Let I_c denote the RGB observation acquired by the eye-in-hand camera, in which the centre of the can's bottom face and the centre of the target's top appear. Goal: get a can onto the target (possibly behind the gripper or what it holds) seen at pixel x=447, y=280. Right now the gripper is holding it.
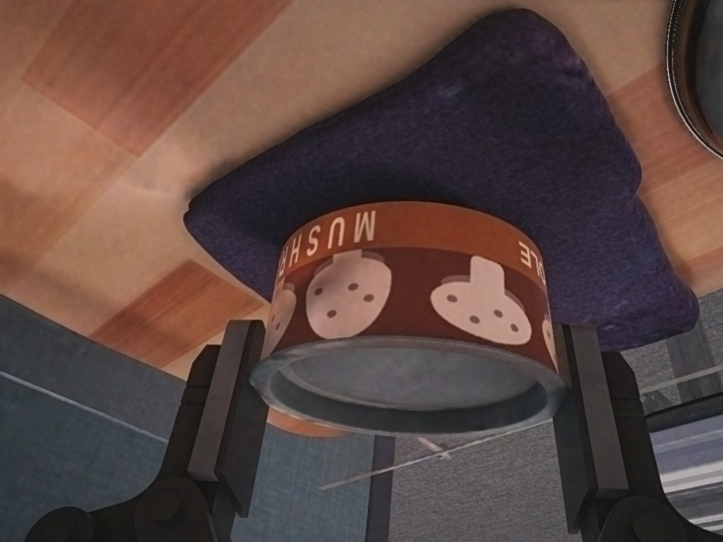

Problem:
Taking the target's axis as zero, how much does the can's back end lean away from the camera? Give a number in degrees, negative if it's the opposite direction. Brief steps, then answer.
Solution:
If it were straight, the can would be seen about 50° from end-on
It's seen about 62° from end-on
Its back end leans 62 - 50 = 12° farther from the camera, so its leading end points closer to the camera
So: 12
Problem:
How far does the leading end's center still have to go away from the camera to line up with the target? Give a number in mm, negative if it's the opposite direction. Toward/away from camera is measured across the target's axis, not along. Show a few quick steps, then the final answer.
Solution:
Leading end at [409, 273], target at [447, 280]
Gap along the axis ≈ 8.7 mm
Pushed straight on, it lands at [410, 245]
Its miss has a component of 33.6 px closer to the camera
Scale that way ≈ 2.58 px/mm
Offset = 33.6 / 2.58 = 13.0 mm
So: 13.0
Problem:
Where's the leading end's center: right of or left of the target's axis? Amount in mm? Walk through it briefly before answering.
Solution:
Leading end at [409, 273], target at [447, 280]
Gap along the axis ≈ 8.7 mm
Pushed straight on, it lands at [410, 245]
Its miss has a component of 37.2 px left
Scale that way ≈ 3.98 px/mm
Offset = 37.2 / 3.98 = 9.3 mm
So: left, 9.3 mm
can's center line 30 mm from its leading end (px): [405, 395]
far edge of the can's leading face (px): [411, 324]
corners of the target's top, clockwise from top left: [156, 215], [563, 12], [705, 337], [390, 410]
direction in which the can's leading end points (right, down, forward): [0.07, -0.88, 0.47]
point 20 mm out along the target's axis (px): [447, 344]
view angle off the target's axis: 51°
